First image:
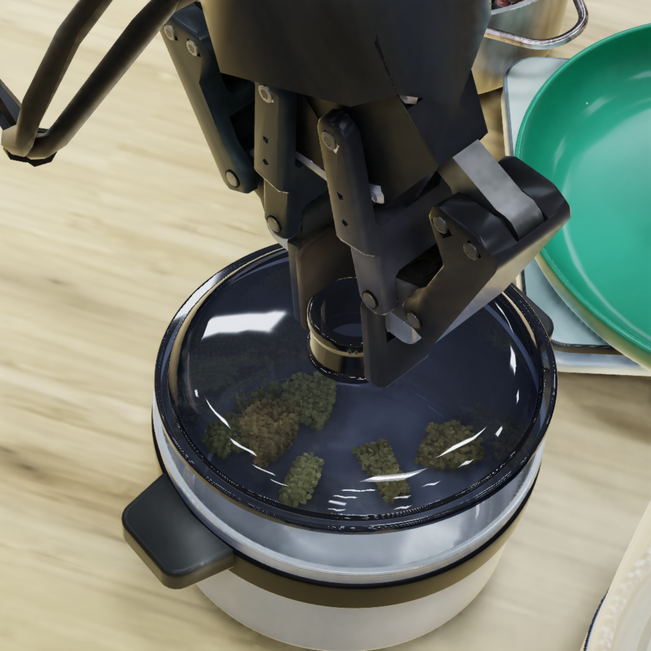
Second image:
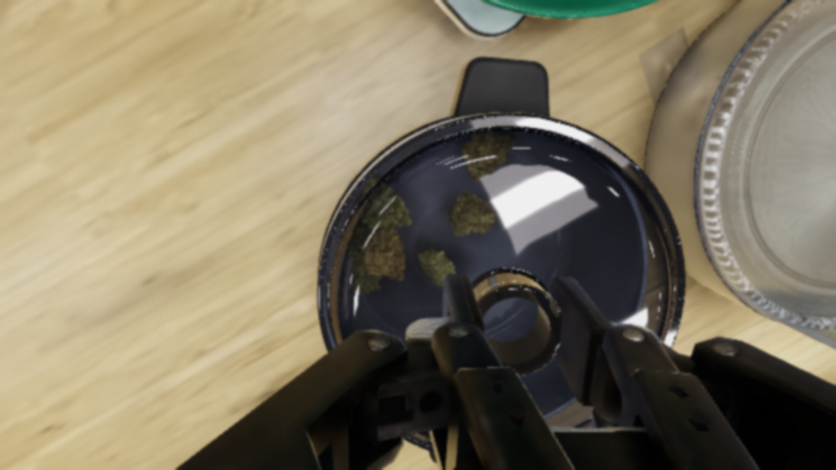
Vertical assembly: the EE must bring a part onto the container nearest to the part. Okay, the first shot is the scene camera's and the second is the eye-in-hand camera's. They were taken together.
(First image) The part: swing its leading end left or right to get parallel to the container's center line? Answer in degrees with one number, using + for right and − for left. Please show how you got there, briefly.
Leading end at (355, 374)
20 mm back along its center line: (355, 329)
If it were straight, that would be at (361, 334)
The difference has a component of 6.3 px left
At about 3.33 px/mm, that's 6.3 / 3.33 = 1.9 mm
Its tail end leans asin(1.9 / 20) = 5° that way, so its leading end points right
So: -5
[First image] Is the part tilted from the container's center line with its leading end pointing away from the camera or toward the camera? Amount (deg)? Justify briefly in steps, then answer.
If it were straight, the part would be seen about 37° from end-on
It's seen about 43° from end-on
Its tail end leans 43 - 37 = 6° away from the camera, so its leading end points toward the camera
So: Toward, 6°
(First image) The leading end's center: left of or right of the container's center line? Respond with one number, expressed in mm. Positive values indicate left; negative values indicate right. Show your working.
Leading end at (355, 374), container at (351, 401)
Gap along the axis ≈ 13.3 mm
Pushed straight on, it lands at (351, 398)
Its miss has a component of 0.6 px right
Scale that way ≈ 3.18 px/mm
Offset = 0.6 / 3.18 = 0.2 mm
So: -0.2
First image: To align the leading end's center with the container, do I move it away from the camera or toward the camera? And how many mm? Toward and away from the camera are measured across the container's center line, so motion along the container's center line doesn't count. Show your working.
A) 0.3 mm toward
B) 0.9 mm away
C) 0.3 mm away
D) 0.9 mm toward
The first image: leading end at (355, 374), container at (351, 401)
The second image: leading end at (500, 298), container at (490, 287)
Let g be the gap along the axis, d the offset away from the first image's camera, and s the offset to the right in the first image
s ≈ 0.2 mm
In the first image it looks 8.4 mm out along the axis: 0.58 g + 0.81 d = 8.4
In the second image it looks 4.9 mm out along the axis: 0.43 g - 0.9 d - 0.01 s = 4.9
Solving: g = 13.2 mm, d = 0.9 mm
So: D
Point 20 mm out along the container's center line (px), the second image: (507, 308)
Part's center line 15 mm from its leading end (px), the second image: (507, 315)
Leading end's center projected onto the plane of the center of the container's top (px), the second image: (489, 285)
